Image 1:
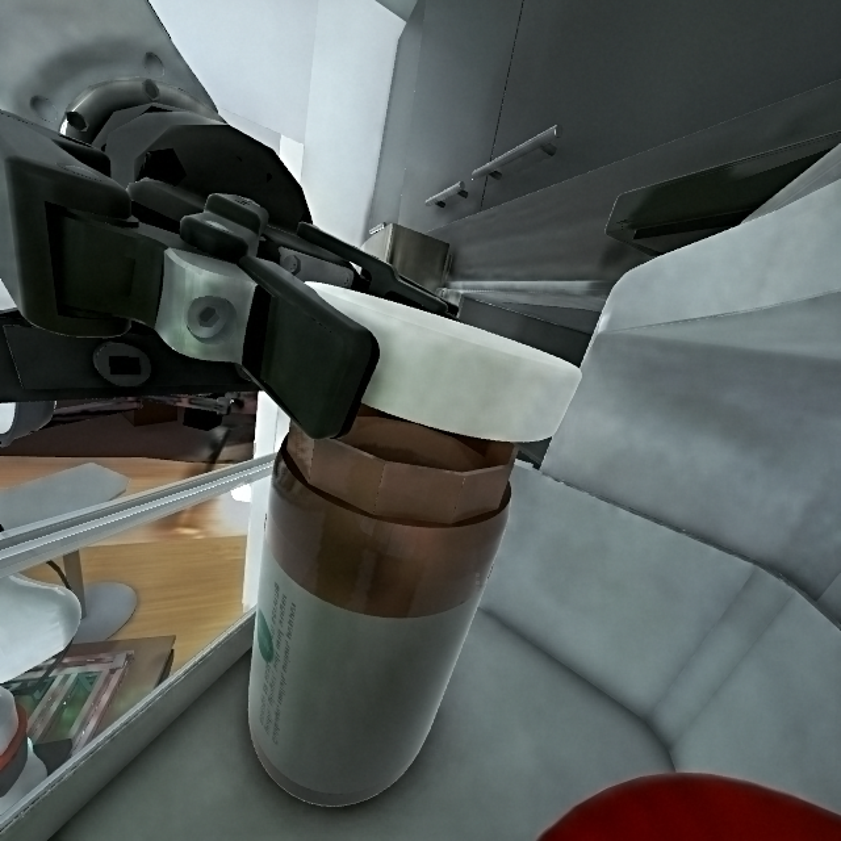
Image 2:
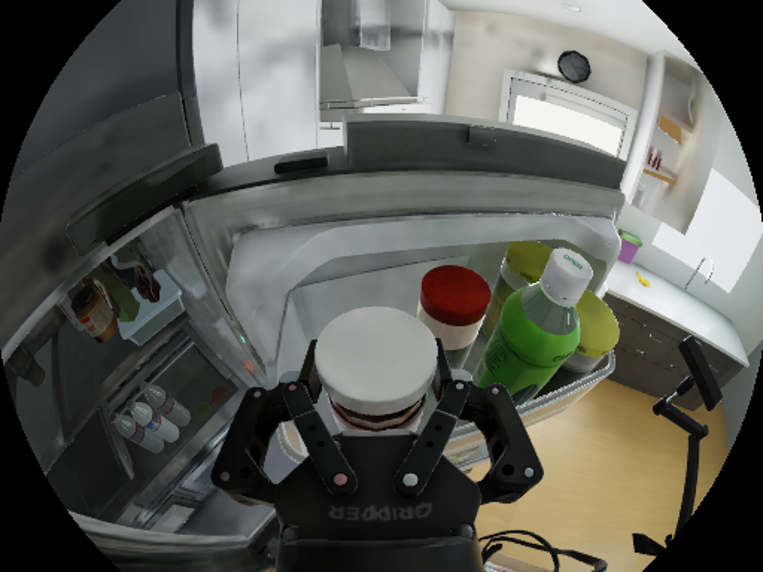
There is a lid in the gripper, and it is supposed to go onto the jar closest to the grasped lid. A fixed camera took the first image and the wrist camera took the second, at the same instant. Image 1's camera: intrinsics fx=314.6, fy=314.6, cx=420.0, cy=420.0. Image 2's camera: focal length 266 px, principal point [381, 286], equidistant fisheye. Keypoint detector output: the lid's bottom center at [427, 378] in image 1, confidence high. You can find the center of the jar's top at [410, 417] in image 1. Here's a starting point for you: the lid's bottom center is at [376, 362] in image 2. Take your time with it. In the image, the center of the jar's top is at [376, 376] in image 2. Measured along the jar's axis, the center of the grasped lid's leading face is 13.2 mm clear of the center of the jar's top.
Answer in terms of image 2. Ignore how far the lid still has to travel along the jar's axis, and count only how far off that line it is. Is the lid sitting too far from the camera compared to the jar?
Yes

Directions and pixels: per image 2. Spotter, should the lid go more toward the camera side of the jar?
Yes

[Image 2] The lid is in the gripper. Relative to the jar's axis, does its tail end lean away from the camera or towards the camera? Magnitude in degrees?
4.4 degrees away

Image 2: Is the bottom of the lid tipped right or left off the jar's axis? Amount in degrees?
0.6 degrees left
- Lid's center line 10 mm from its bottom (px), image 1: [438, 344]
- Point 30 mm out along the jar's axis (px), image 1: [434, 316]
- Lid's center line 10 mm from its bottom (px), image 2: [376, 352]
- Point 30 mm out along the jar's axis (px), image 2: [375, 351]
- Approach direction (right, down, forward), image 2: [0.00, 0.74, 0.67]
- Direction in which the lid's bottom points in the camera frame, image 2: [-0.01, 0.79, 0.61]
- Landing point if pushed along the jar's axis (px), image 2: [376, 372]
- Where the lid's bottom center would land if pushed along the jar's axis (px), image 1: [417, 420]

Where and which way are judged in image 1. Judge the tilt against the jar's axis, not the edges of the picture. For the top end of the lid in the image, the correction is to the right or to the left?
left

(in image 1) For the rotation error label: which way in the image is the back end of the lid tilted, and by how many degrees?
Right, 3.4°

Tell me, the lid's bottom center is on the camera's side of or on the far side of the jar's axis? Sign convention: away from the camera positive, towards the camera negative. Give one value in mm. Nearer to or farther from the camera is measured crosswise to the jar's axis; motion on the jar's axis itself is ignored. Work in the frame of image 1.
-1.5
